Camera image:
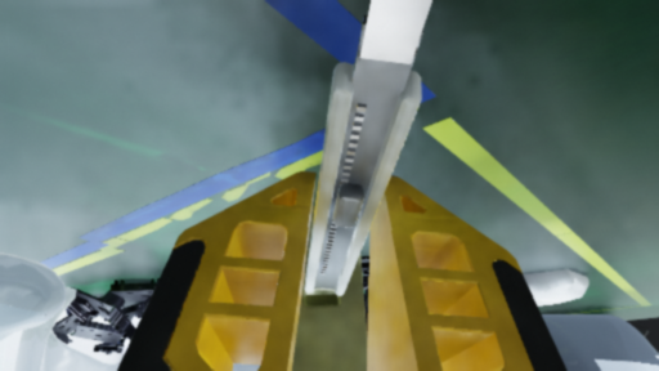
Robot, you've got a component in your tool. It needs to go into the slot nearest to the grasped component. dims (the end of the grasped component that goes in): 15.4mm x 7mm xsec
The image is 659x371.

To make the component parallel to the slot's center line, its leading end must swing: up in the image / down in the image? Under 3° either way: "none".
Up
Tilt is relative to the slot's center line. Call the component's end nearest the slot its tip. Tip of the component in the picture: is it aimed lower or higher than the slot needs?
lower
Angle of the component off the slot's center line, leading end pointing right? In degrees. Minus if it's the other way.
-1
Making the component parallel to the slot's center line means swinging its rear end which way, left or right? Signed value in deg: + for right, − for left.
-1
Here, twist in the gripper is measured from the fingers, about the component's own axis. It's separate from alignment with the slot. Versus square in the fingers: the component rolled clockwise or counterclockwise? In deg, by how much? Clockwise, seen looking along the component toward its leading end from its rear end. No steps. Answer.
Clockwise, 2°
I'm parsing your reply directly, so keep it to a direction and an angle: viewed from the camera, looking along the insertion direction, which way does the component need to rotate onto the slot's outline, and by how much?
counterclockwise 8°
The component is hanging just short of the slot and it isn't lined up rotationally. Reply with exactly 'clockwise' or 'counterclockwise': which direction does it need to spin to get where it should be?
counterclockwise
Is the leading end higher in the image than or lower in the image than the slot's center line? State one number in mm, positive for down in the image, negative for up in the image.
0.0
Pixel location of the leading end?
(324,286)
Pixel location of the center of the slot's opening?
(322,296)
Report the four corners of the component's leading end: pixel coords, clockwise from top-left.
(306,275), (344,279), (343,297), (304,292)
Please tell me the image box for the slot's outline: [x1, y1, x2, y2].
[303, 287, 341, 306]
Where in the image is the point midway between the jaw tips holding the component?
(346,186)
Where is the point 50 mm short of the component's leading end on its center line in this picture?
(338,234)
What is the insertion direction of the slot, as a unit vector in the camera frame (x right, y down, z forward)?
[-0.06, 0.40, 0.91]
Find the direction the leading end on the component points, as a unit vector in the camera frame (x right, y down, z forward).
[-0.09, 0.49, 0.87]
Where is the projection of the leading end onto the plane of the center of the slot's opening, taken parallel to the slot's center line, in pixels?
(321,297)
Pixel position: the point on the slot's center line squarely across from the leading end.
(325,286)
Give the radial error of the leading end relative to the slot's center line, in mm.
0.3 mm
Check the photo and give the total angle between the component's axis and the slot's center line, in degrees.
6°
